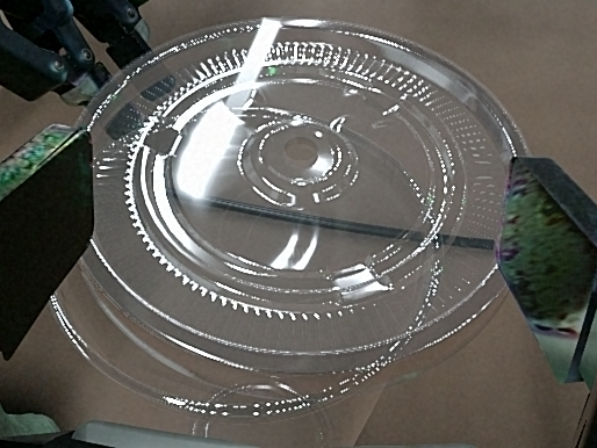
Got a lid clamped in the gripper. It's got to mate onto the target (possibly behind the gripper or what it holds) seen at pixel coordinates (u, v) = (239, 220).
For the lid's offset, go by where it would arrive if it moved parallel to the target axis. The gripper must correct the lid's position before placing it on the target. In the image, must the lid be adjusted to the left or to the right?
To the left
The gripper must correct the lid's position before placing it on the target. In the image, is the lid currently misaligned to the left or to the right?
To the right
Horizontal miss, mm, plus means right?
14.0 mm
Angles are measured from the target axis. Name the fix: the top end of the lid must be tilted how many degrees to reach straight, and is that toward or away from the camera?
4 degrees away from the camera
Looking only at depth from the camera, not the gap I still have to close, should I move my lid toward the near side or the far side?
Toward the far side.
